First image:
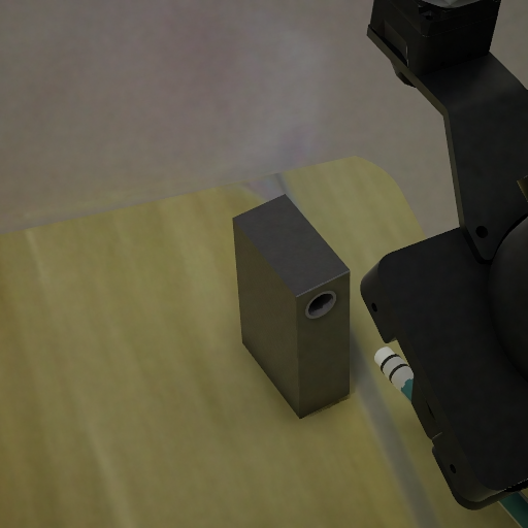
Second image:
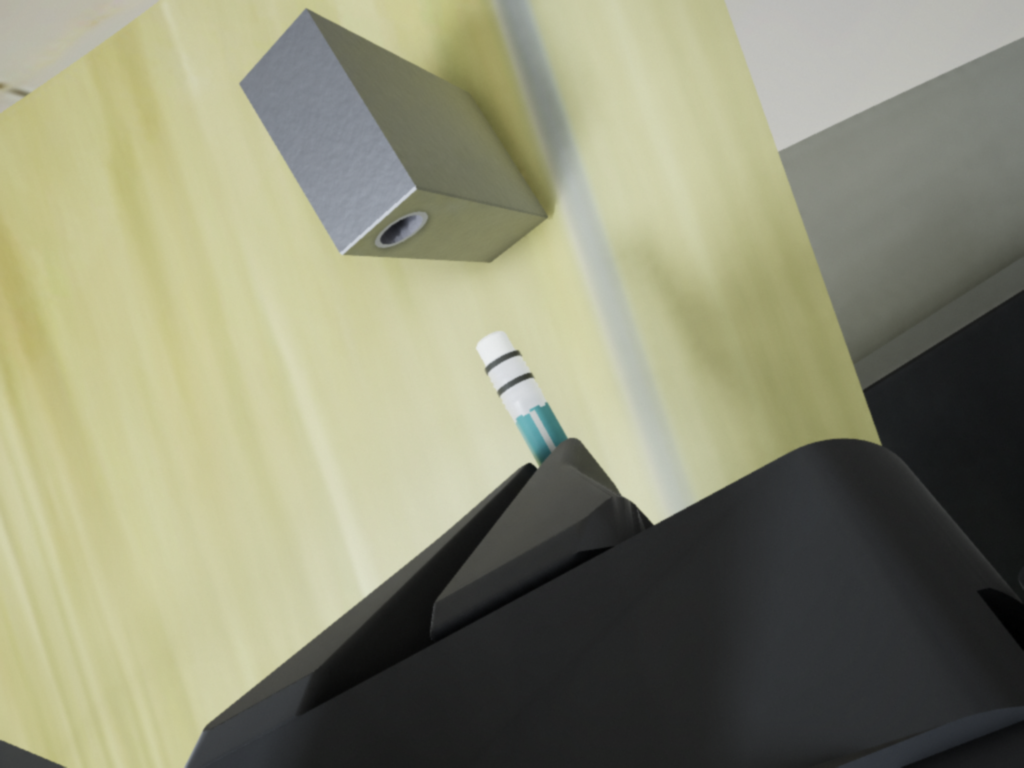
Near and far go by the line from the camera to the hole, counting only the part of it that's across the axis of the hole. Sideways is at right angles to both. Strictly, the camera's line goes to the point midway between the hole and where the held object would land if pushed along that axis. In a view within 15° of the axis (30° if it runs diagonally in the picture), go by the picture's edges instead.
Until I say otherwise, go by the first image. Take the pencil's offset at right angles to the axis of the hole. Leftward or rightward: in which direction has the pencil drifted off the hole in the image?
Rightward
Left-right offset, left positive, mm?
-5.3 mm
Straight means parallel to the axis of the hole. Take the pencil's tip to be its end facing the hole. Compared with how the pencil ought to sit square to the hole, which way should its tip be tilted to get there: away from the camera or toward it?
Toward it
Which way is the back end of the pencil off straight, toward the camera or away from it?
Toward the camera, by 5°.
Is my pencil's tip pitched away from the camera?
Yes.
